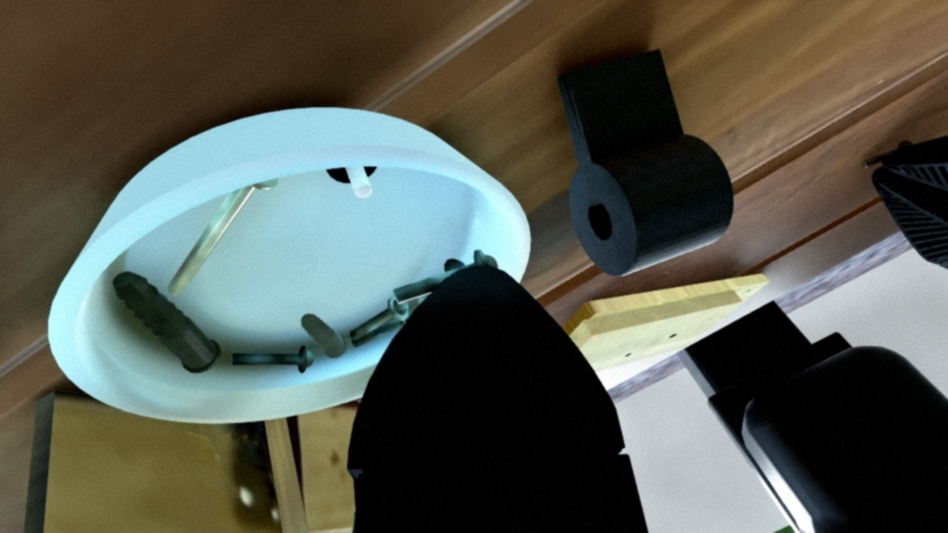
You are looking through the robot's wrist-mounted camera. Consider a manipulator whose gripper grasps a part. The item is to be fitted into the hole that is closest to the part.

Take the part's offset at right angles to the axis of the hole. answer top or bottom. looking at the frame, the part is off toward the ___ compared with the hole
bottom
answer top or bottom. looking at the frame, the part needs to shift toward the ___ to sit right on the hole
top
